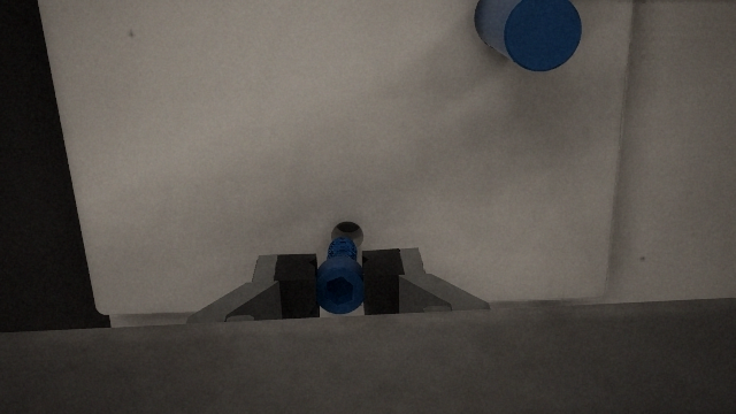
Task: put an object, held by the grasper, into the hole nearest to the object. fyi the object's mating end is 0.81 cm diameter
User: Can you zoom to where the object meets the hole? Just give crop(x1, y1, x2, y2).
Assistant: crop(270, 160, 400, 290)
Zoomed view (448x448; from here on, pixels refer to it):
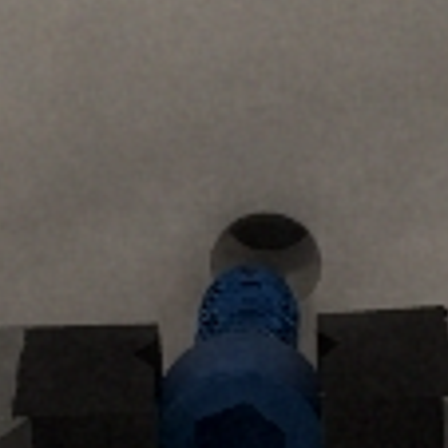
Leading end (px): (249,312)
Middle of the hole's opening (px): (266,264)
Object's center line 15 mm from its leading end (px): (245,382)
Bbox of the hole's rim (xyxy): [211, 214, 320, 314]
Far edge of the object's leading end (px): (247,359)
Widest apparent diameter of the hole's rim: 109 px
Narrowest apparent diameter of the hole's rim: 100 px
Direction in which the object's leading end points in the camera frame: [-0.01, -0.29, 0.96]
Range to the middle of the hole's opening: 19.6 cm
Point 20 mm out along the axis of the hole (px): (261,368)
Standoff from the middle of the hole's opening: 2.6 mm
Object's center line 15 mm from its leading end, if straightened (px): (245,391)
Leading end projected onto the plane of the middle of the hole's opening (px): (250,299)

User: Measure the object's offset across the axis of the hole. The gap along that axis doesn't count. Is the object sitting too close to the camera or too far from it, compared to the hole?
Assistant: Too far

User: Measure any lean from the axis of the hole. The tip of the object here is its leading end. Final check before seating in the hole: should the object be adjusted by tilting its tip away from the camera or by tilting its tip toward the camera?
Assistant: It should be adjusted by tilting its tip 3° toward the camera.

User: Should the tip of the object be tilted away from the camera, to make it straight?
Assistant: No
